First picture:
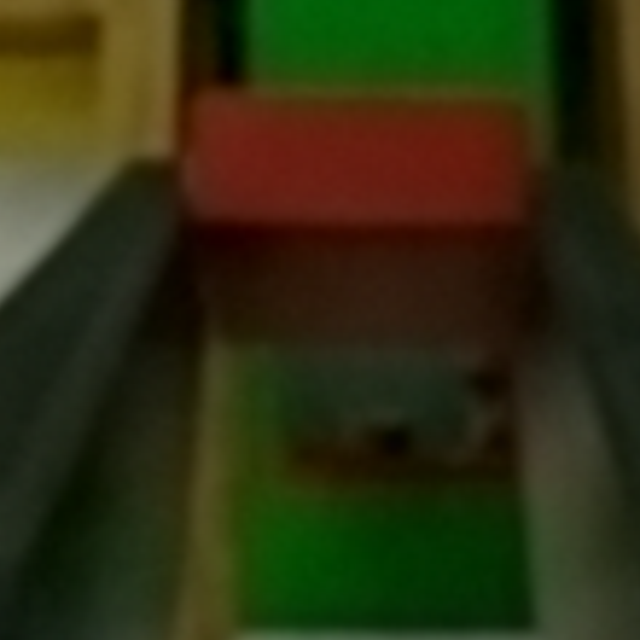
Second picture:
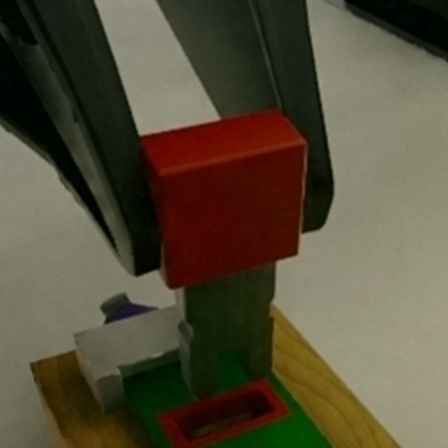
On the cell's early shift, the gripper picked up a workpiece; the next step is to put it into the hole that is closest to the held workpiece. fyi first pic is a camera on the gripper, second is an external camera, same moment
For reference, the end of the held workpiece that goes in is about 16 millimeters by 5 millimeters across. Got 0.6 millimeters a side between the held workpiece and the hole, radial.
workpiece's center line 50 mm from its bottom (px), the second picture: [222, 151]
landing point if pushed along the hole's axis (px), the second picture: [229, 404]
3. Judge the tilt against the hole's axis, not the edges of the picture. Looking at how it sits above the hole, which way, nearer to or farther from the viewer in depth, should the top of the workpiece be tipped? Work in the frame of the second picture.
Away from the viewer
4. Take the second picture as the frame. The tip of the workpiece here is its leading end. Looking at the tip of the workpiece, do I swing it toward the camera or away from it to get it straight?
Toward
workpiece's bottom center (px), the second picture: [228, 385]
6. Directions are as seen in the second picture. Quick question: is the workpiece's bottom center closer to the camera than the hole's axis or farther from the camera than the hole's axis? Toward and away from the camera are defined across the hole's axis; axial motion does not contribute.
farther
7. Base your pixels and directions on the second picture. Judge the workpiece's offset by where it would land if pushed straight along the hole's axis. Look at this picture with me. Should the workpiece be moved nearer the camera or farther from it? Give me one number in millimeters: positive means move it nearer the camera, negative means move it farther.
+2.8 mm
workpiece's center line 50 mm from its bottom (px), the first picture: [362, 169]
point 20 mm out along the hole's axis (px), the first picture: [397, 375]
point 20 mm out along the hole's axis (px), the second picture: [215, 328]
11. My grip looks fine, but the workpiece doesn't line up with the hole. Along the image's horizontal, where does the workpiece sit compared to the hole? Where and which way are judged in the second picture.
To the right of it.
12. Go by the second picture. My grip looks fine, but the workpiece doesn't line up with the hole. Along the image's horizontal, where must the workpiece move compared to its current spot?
To the left of it.
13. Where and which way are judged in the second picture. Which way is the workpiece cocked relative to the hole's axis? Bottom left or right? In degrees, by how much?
left, 2°
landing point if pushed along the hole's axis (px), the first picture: [379, 446]
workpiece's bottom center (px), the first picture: [377, 437]
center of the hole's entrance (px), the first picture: [404, 420]
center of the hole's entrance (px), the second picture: [224, 414]
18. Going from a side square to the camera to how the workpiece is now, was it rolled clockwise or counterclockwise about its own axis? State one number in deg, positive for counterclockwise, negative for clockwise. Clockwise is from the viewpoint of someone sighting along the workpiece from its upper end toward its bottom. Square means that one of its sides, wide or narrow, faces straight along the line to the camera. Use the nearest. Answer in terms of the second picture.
22
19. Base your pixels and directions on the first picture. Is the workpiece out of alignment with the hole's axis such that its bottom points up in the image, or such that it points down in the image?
down
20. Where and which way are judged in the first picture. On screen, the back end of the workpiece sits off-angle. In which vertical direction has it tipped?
Up
